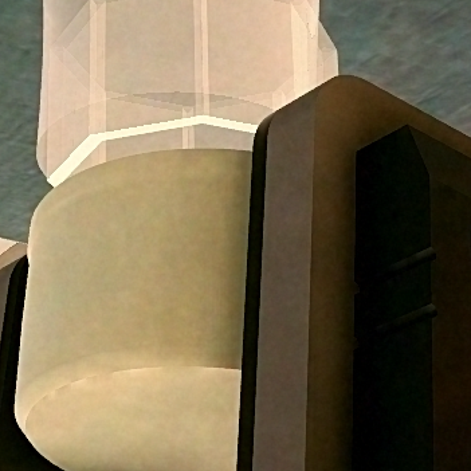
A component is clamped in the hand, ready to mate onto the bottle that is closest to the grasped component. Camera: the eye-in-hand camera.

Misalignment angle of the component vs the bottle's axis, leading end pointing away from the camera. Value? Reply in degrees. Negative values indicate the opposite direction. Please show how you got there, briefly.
Leading end at (220, 248)
10 mm back along its center line: (214, 360)
If it were straight, that would be at (223, 365)
The difference has a component of 4.4 px closer to the camera
At about 3.83 px/mm, that's 4.4 / 3.83 = 1.1 mm
Its tail end leans asin(1.1 / 10) = 6° that way, so its leading end points farther from the camera
=> 6
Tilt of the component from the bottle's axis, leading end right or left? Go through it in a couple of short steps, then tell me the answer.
Leading end at (220, 248)
10 mm back along its center line: (214, 360)
If it were straight, that would be at (223, 365)
The difference has a component of 9.1 px left
At about 12.57 px/mm, that's 9.1 / 12.57 = 0.7 mm
Its tail end leans asin(0.7 / 10) = 4° that way, so its leading end points right
=> Right
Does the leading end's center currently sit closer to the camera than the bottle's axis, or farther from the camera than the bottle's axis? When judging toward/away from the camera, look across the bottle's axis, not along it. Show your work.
Leading end at (220, 248), bottle at (195, 181)
Gap along the axis ≈ 9.2 mm
Pushed straight on, it lands at (218, 148)
Its miss has a component of 32.6 px closer to the camera
Scale that way ≈ 4.78 px/mm
Offset = 32.6 / 4.78 = 6.8 mm
=> Closer
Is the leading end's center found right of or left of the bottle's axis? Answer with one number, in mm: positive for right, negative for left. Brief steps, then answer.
Leading end at (220, 248), bottle at (195, 181)
Gap along the axis ≈ 9.2 mm
Pushed straight on, it lands at (218, 148)
Its miss has a component of 23.2 px right
Scale that way ≈ 11.56 px/mm
Offset = 23.2 / 11.56 = 2.0 mm
=> 2.0
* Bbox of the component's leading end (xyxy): [30, 148, 415, 331]
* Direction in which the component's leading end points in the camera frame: [0.08, -0.86, 0.50]
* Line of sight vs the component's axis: 62°
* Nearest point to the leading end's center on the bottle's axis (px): (197, 278)
